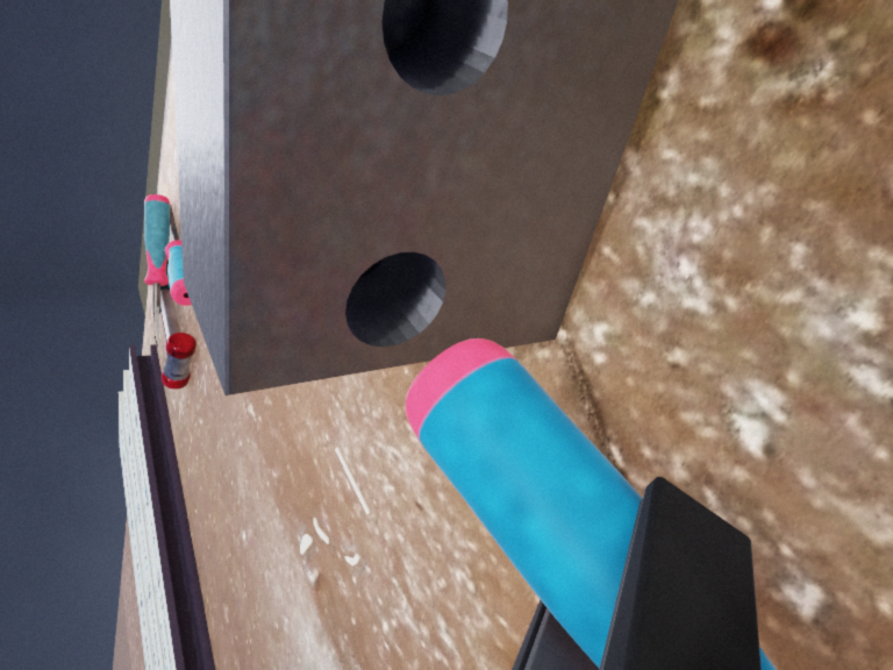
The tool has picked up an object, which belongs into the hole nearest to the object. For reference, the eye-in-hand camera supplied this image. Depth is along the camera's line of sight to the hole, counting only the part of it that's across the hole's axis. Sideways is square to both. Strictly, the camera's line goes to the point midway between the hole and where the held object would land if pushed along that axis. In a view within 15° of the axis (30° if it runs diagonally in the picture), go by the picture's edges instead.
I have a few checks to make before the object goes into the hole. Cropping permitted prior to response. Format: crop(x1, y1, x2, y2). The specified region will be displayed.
crop(230, 120, 770, 660)
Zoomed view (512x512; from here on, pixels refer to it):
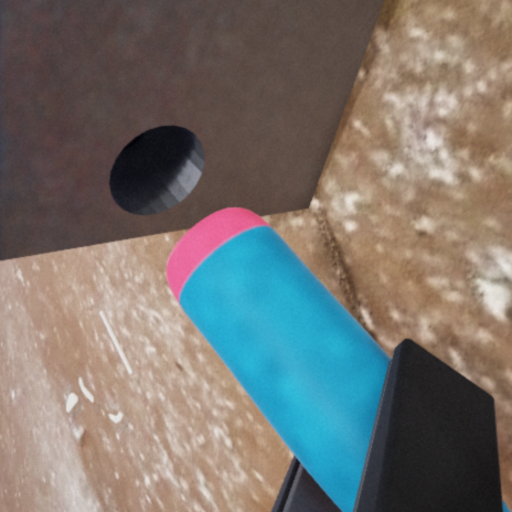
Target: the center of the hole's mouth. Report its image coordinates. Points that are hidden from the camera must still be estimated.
[158, 172]
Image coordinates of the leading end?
[205, 241]
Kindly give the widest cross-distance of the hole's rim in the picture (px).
105 px
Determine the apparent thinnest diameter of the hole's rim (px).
78 px
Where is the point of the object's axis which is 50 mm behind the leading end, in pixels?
[332, 393]
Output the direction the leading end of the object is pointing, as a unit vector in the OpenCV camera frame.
[-0.58, -0.67, 0.46]
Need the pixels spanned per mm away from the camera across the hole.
2.4
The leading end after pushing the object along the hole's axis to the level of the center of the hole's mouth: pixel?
[154, 178]
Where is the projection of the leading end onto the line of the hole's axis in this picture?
[210, 234]
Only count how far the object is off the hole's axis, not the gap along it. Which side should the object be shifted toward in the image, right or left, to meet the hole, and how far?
Right, 2.2 mm
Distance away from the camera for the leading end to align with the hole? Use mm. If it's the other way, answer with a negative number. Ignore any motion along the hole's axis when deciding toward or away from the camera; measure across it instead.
-0.8
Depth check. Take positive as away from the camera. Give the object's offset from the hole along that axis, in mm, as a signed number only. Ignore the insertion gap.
+0.8
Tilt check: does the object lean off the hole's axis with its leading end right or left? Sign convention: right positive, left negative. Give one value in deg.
-1
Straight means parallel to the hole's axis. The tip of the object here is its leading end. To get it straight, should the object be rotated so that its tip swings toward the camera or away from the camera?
Away from the camera
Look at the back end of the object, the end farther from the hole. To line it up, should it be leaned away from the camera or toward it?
Toward it
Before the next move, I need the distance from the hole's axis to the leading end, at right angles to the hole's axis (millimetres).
2.3 mm
